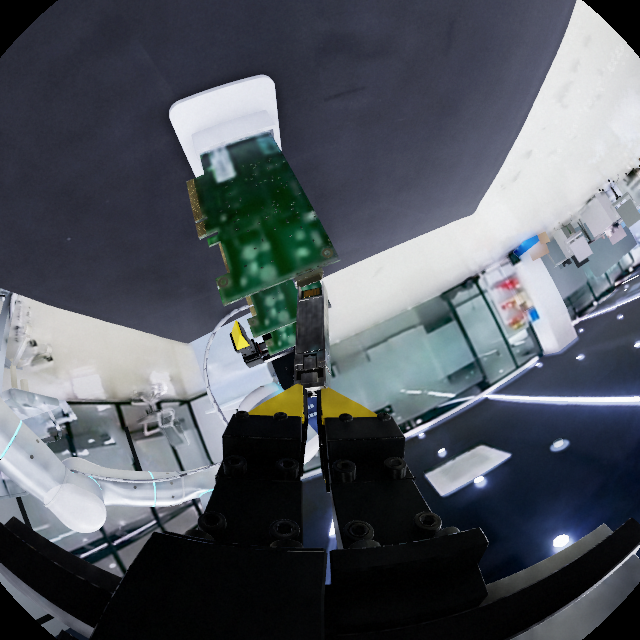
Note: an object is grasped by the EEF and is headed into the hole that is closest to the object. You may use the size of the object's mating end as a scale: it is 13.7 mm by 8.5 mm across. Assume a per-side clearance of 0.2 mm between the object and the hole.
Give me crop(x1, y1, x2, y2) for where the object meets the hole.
crop(260, 250, 390, 380)
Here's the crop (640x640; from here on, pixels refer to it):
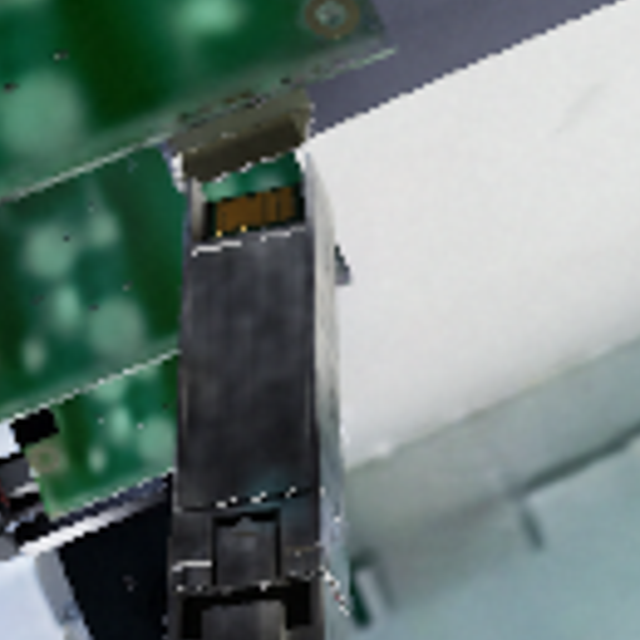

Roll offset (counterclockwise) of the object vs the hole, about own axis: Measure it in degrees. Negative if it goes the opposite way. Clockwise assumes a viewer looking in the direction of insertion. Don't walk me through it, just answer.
+12

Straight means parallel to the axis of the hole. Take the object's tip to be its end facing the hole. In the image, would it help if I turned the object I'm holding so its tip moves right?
No

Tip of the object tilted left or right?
Right

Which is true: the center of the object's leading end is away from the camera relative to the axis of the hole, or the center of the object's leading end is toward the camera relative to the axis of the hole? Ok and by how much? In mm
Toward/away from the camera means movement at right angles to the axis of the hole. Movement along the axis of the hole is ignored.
away, 0.5 mm

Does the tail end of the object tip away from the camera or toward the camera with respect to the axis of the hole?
toward

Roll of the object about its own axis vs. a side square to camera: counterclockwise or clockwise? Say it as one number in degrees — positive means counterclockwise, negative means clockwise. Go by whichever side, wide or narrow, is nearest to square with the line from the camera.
+17
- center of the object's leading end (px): [260, 185]
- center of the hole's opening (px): [244, 149]
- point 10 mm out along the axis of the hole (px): [281, 231]
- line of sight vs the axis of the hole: 68°
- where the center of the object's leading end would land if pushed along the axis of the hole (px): [244, 151]
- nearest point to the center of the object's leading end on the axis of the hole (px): [260, 183]
